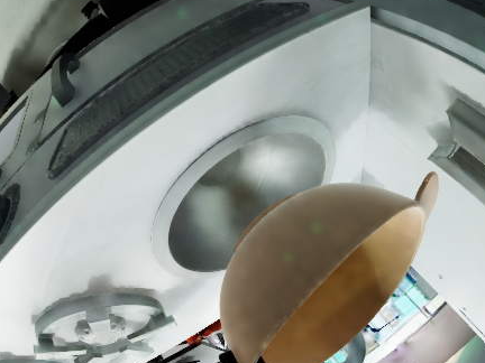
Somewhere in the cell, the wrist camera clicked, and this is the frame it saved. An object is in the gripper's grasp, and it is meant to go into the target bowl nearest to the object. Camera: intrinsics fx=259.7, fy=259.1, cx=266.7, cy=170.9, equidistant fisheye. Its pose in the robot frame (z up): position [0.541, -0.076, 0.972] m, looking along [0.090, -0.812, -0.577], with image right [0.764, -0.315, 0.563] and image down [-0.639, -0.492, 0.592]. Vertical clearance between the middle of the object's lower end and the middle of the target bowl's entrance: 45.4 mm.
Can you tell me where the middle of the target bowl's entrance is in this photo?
[256, 214]

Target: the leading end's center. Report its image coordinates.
[283, 247]

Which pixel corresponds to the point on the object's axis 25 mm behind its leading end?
[311, 273]

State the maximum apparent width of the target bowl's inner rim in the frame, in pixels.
186

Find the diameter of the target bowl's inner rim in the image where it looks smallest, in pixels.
98

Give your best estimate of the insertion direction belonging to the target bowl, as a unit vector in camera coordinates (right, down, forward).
[-0.56, -0.59, 0.58]

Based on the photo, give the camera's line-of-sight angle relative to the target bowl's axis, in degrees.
60

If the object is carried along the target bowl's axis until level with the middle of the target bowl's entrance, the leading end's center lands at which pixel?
[243, 198]

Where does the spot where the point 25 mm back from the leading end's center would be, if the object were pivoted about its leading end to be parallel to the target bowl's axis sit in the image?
[310, 279]

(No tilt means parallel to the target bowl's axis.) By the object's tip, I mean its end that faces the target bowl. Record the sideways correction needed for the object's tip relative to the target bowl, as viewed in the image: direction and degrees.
Right, 5°

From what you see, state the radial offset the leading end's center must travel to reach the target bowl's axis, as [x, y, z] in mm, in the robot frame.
[-1.5, -27.3, 0.0]

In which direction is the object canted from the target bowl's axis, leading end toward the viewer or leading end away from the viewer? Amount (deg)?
14° away

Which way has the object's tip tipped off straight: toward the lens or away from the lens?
Away from the lens, by 14°.

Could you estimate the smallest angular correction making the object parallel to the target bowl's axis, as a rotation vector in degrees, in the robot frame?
[13, -6, 0]

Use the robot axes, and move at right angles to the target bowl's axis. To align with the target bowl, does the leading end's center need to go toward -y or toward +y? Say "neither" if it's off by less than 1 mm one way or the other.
-y

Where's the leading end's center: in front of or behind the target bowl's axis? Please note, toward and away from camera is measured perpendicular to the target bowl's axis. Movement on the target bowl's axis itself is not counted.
in front

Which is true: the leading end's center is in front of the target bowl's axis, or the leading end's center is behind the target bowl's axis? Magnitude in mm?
27.4 mm in front
